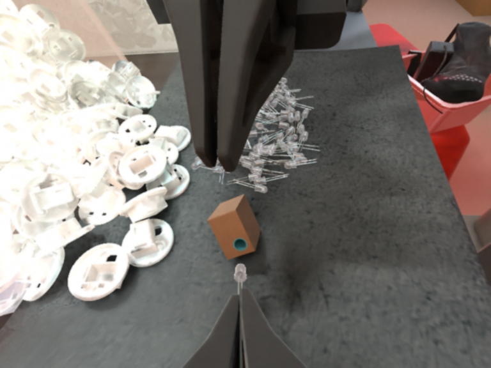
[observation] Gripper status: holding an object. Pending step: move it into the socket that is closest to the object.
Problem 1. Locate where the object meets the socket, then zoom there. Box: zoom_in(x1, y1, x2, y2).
zoom_in(190, 220, 290, 320)
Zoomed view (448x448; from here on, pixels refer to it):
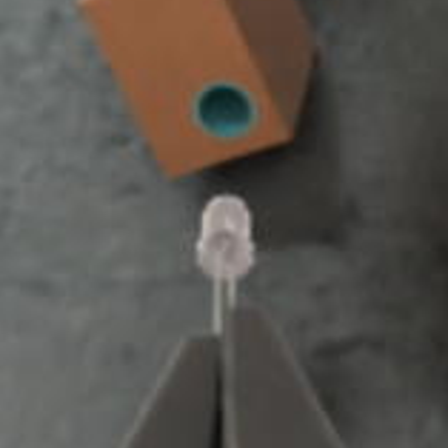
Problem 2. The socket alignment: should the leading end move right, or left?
left
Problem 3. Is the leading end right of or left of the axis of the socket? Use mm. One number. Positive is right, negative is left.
3.9
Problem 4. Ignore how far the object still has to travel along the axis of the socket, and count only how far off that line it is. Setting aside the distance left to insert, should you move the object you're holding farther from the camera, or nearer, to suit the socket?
Nearer
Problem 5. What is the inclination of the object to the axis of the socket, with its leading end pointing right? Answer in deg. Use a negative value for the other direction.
-9
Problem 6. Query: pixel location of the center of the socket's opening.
[224, 110]
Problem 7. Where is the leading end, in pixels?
[226, 206]
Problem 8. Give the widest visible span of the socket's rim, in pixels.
53
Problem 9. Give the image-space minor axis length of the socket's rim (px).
46
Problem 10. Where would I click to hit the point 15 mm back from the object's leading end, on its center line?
[223, 298]
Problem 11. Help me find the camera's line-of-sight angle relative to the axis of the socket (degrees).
30
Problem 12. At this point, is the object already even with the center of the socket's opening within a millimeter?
no
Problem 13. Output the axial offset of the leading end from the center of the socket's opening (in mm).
14.5
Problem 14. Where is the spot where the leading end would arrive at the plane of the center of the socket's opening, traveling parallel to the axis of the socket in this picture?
[249, 138]
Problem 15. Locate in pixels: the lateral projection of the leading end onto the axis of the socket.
[199, 175]
